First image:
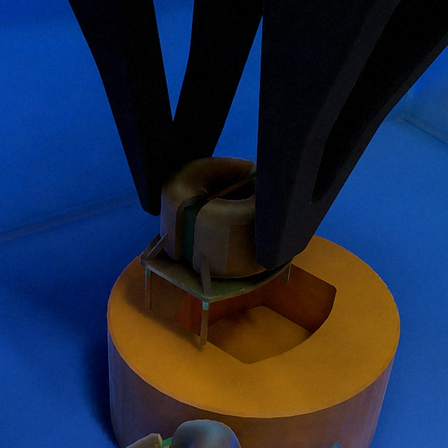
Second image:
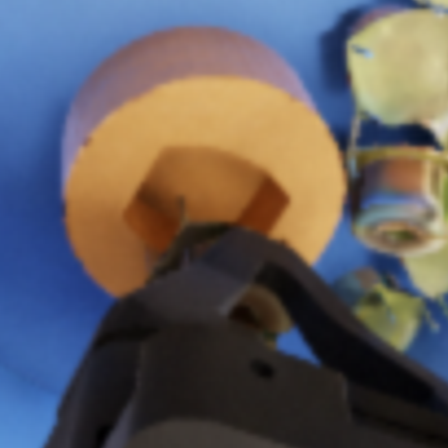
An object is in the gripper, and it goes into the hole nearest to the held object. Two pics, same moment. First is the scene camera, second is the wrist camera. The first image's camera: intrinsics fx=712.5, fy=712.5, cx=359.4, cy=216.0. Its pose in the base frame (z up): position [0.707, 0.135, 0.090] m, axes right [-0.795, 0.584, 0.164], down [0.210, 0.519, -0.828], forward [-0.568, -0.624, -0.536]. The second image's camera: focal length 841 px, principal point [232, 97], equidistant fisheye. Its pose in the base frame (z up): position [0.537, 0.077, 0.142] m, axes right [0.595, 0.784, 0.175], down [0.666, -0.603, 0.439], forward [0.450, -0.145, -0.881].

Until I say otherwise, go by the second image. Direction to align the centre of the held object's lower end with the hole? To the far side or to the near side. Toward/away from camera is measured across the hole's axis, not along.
Near side

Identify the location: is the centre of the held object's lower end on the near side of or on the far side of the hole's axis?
Far side

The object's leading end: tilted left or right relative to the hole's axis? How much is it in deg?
Right, 1 degree
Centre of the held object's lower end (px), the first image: [219, 295]
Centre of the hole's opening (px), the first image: [259, 302]
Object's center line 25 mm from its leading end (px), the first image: [228, 201]
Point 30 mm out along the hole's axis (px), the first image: [272, 191]
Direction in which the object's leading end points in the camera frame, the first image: [-0.17, 0.84, 0.52]
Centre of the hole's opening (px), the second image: [207, 209]
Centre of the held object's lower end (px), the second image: [216, 244]
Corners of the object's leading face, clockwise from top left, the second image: [179, 193], [287, 239], [250, 290], [144, 249]
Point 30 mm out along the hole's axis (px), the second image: [230, 291]
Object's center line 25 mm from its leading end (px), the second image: [233, 314]
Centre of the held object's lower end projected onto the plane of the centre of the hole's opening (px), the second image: [215, 239]
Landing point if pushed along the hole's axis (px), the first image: [219, 302]

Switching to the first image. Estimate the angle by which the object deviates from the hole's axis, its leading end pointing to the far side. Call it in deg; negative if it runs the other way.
-1
